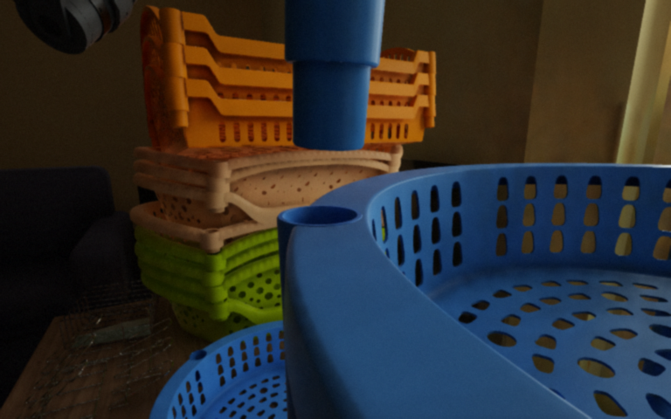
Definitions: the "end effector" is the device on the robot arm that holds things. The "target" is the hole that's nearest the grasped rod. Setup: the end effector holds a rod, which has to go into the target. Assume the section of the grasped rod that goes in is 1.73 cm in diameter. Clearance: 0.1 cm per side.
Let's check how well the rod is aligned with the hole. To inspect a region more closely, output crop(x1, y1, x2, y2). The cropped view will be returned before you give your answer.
crop(190, 10, 500, 320)
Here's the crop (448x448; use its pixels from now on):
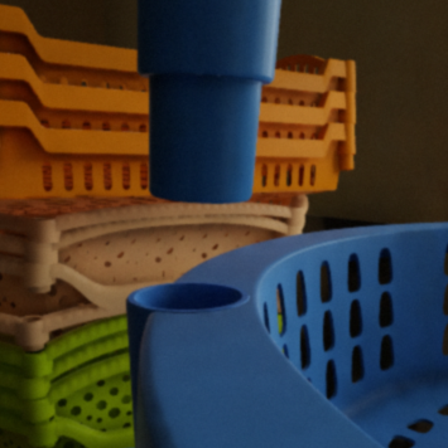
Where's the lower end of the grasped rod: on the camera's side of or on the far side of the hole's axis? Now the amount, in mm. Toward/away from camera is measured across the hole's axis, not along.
camera's side, 5 mm
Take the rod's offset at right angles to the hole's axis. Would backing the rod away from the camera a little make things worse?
No
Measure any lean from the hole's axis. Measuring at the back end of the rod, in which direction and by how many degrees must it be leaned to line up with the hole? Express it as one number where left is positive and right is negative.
+3°
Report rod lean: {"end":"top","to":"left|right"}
{"end":"top","to":"right"}
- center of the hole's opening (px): (188, 295)
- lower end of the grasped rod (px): (200, 195)
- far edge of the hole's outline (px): (189, 283)
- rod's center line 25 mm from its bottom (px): (207, 30)
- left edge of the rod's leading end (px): (148, 193)
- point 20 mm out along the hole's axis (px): (187, 185)
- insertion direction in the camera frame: [0.00, 0.97, 0.23]
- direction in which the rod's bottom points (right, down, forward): [-0.05, 0.95, 0.31]
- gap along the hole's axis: 18 mm
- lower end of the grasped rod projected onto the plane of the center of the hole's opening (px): (201, 301)
